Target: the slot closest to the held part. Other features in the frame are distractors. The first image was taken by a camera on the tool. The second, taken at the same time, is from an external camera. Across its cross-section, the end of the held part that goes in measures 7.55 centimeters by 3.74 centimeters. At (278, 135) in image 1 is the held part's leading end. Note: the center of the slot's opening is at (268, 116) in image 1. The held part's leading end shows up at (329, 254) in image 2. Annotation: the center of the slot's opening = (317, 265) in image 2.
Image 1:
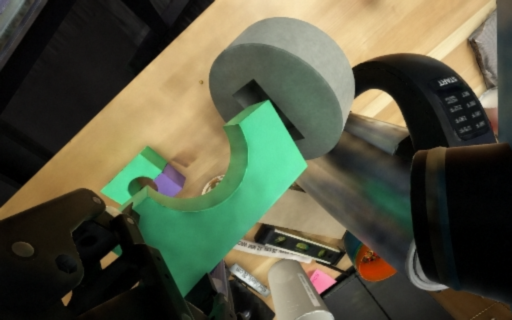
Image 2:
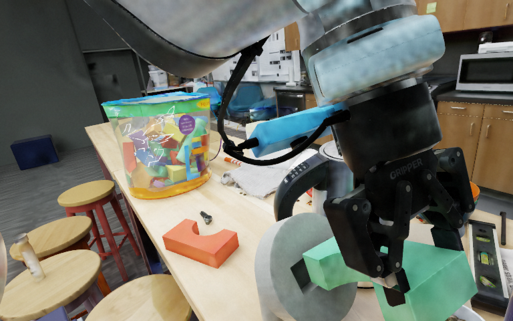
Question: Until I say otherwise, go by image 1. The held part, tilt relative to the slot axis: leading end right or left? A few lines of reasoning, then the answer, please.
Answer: Leading end at (278, 135)
50 mm back along its center line: (242, 168)
If it were straight, that would be at (254, 176)
The difference has a component of 14.7 px left
At about 1.13 px/mm, that's 14.7 / 1.13 = 13.0 mm
Its back end leans asin(13.0 / 50) = 15° that way, so its leading end points right
So: Right

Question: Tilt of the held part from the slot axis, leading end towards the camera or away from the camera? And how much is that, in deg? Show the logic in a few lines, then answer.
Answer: If it were straight, the held part would be seen about 54° from end-on
It's seen about 61° from end-on
Its back end leans 61 - 54 = 7° away from the camera, so its leading end points towards the camera
So: 7° towards

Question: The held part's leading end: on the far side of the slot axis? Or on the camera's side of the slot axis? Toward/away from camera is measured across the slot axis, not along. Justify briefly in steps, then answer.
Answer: Image 1: leading end at (278, 135), slot at (268, 116)
Image 2: leading end at (329, 254), slot at (317, 265)
Let g be the gap along the axis, d the offset away from image 1's camera, and s the offset to the right in image 1
s ≈ 18.0 mm
In image 1 it looks 9.9 mm out along the axis: 0.78 g + 0.62 d - 0.04 s = 9.9
In image 2 it looks -12.3 mm across the axis (down is positive): 0.63 d - 0.78 s = -12.3
Solving: g = 11.4 mm, d = 2.8 mm
So: Far side

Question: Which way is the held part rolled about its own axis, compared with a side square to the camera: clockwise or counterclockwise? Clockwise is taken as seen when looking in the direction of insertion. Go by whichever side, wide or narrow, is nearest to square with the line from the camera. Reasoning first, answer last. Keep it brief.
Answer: Across its leading end, its midline runs from (258, 102) to (295, 164)
Square to the camera, that would run from (252, 107) to (303, 163)
So it's rolled about 22° clockwise
So: Clockwise

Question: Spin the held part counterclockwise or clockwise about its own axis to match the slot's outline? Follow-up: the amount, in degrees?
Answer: 3° counterclockwise
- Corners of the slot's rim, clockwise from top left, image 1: (231, 95), (253, 77), (305, 138), (279, 145)
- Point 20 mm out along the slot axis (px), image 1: (259, 130)
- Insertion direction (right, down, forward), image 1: [0.46, -0.77, 0.44]
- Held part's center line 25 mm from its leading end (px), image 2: (341, 258)
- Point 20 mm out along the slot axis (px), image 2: (327, 265)
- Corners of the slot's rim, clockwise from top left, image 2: (289, 267), (328, 238), (342, 264), (304, 297)
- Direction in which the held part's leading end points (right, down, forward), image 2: [-0.37, 0.12, 0.92]
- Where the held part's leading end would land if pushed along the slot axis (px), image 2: (323, 255)
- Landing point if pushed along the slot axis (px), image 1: (282, 127)

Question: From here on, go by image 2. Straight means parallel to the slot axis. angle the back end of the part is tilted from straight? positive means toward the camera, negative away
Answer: +6°

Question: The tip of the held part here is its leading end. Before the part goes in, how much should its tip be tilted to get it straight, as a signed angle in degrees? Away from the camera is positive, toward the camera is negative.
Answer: -6°
